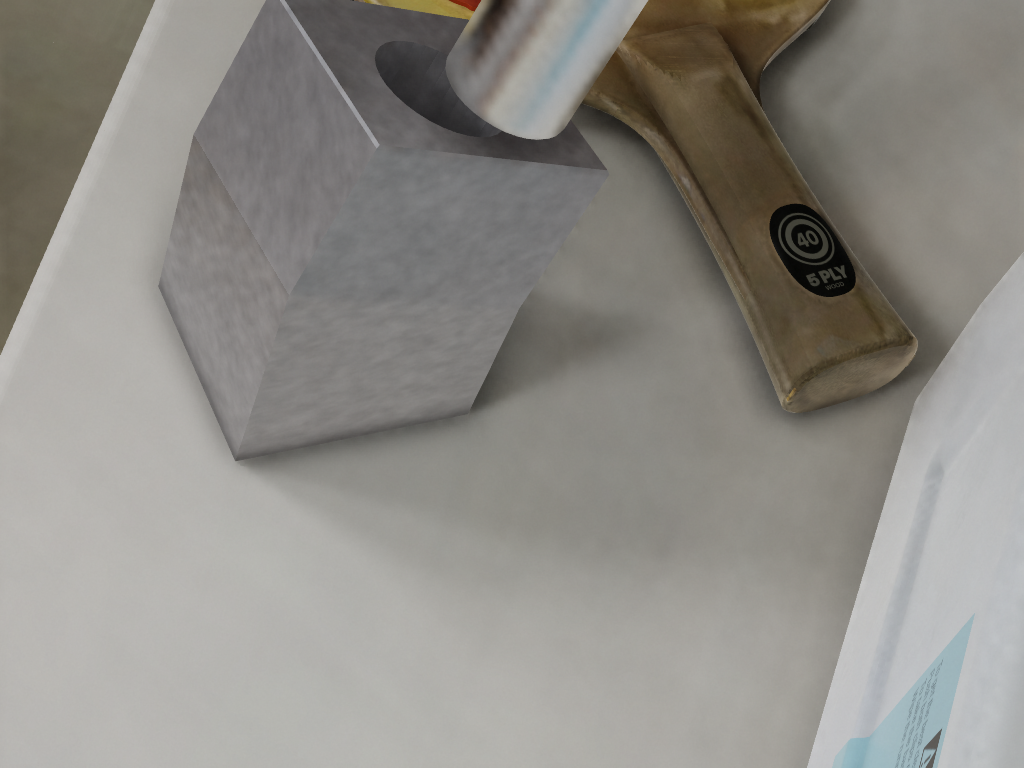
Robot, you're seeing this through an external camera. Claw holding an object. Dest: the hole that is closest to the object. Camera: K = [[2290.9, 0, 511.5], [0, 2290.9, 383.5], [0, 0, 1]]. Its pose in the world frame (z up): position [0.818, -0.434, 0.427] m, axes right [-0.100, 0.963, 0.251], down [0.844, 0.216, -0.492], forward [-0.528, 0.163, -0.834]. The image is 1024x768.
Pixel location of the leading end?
[502, 98]
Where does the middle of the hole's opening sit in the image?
[441, 88]
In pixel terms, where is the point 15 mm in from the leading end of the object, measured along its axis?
[540, 37]
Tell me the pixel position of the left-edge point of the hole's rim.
[377, 48]
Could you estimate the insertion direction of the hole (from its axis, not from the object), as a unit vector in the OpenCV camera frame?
[-0.48, 0.70, 0.52]
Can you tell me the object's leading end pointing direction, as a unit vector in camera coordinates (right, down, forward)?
[-0.48, 0.69, 0.55]
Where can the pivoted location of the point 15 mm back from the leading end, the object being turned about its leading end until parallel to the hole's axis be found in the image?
[541, 36]
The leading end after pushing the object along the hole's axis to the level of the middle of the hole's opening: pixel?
[488, 121]
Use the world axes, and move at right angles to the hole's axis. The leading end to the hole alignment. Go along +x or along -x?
-x
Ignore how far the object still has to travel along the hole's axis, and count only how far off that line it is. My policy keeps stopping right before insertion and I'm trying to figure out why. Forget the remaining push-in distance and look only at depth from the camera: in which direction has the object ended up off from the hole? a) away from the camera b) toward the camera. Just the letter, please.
b
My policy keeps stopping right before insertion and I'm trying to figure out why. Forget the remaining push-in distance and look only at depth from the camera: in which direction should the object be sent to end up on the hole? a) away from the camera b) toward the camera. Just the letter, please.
a
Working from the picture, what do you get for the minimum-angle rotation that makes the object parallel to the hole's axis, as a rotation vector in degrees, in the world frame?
[-1, -2, 0]
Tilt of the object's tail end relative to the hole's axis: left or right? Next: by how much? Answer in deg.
0°
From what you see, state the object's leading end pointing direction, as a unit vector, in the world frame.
[0.34, -0.22, -0.92]
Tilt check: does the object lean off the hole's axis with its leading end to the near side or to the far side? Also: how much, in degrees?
2° to the far side
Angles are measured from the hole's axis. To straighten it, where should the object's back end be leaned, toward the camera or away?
It should be leaned away from the camera.
